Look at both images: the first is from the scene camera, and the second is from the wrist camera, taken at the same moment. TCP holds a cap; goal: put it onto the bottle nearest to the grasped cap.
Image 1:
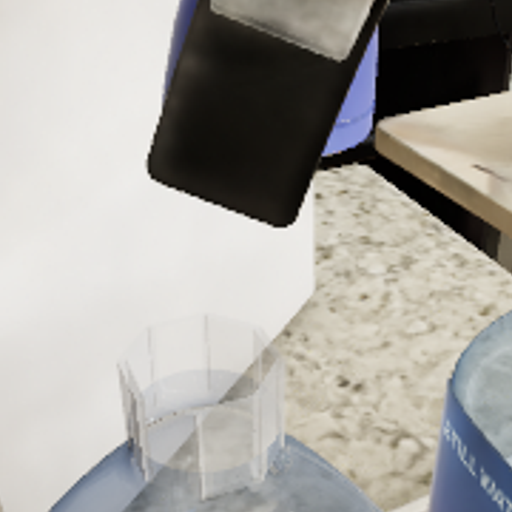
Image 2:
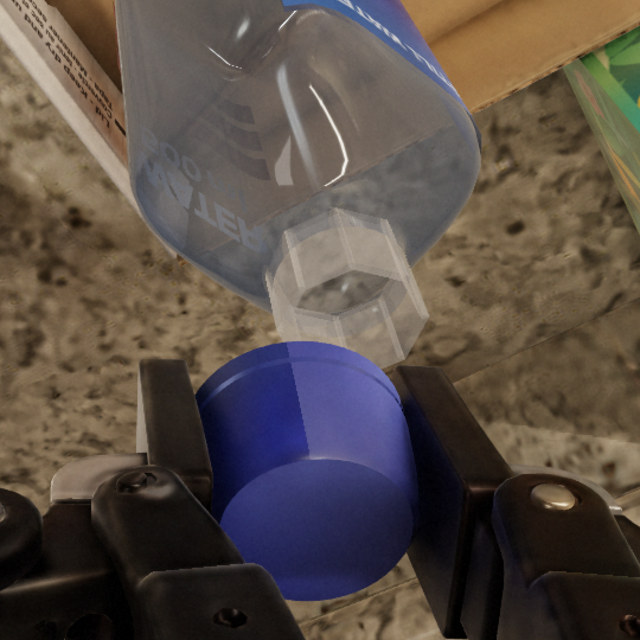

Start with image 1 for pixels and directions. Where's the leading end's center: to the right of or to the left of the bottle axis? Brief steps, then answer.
Leading end at (266, 118), bottle at (201, 360)
Gap along the axis ≈ 33.9 mm
Pushed straight on, it lands at (264, 305)
Its miss has a component of 64.1 px to the right
Scale that way ≈ 6.18 px/mm
Offset = 64.1 / 6.18 = 10.4 mm
Answer: Right
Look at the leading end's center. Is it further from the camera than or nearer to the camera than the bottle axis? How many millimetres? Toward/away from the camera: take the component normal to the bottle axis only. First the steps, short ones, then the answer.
Image 1: leading end at (266, 118), bottle at (201, 360)
Image 2: leading end at (291, 426), bottle at (352, 323)
Let g be the gap along the axis, d the offset away from image 1's camera, and s the offset to the right in image 1
s ≈ 10.4 mm
In image 1 it looks 35.6 mm out along the axis: 0.79 g + 0.61 d - 0.03 s = 35.6
In image 2 it looks -12.5 mm across the axis (right is positive): -0.98 d + 0.19 s = -12.5
Solving: g = 34.1 mm, d = 14.8 mm
Answer: Further, 14.8 mm
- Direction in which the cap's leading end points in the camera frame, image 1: [-0.16, 0.85, 0.51]
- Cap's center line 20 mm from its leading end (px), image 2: (313, 524)
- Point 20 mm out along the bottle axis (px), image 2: (376, 401)
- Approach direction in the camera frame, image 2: [0.00, -0.57, 0.82]
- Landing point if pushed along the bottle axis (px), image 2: (263, 286)
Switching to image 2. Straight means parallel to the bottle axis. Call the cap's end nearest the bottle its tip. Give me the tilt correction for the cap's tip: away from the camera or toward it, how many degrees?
Toward the camera, 4°
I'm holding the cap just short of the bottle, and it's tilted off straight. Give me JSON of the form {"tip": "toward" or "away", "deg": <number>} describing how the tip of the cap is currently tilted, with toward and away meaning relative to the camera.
{"tip": "away", "deg": 4}
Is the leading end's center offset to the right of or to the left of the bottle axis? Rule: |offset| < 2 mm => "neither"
Left
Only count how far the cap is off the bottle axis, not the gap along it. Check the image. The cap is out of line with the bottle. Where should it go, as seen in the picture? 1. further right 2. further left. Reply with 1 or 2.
1
